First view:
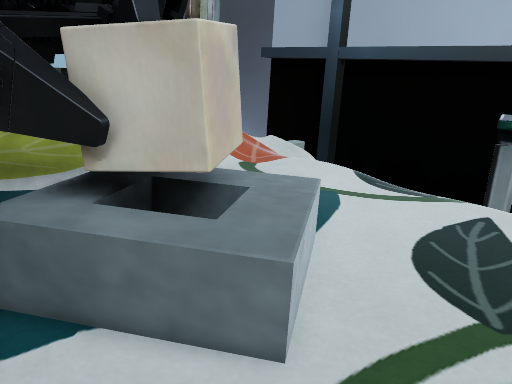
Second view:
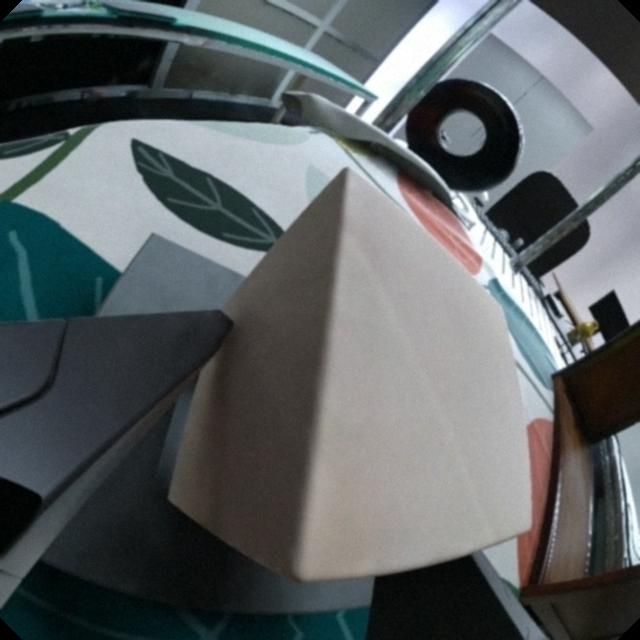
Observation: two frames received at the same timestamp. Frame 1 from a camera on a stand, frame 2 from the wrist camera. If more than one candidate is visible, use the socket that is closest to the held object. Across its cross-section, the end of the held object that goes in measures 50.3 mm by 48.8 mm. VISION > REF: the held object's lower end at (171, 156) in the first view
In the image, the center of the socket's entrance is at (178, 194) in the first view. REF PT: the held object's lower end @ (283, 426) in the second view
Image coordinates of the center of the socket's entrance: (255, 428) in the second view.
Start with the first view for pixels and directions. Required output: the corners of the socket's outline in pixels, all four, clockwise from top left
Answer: (91, 203), (150, 175), (250, 187), (218, 219)
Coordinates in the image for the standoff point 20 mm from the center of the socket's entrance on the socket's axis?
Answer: (179, 148)
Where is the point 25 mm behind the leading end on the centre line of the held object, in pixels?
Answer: (164, 94)
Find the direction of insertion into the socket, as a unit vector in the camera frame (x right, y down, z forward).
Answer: [-0.06, 0.96, 0.27]
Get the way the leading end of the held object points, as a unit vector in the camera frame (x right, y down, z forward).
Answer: [0.05, 0.95, 0.32]
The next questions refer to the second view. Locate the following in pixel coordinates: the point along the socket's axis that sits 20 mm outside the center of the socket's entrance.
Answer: (284, 412)
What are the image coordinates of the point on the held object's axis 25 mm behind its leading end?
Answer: (348, 410)
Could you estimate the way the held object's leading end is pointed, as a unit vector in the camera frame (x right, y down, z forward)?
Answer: [-0.59, 0.40, 0.71]
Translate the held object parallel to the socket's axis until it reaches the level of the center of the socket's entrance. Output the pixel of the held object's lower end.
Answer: (259, 438)
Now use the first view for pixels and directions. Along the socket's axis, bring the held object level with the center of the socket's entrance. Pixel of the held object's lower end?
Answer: (171, 194)
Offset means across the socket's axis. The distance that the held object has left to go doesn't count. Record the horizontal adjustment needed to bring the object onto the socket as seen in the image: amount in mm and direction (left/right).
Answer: 3.2 mm right
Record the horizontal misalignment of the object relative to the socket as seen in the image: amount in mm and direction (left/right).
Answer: 3.2 mm left
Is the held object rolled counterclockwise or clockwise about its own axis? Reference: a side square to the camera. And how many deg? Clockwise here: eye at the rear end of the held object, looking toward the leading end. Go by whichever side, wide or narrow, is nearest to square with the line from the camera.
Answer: 23° clockwise
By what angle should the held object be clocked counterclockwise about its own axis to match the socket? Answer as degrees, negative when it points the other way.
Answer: -2
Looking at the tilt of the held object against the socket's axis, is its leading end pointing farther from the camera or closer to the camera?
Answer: farther
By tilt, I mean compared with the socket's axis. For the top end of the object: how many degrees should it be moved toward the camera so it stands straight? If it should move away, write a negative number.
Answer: -2°
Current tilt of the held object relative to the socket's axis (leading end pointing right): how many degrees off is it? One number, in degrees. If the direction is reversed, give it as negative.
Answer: 6
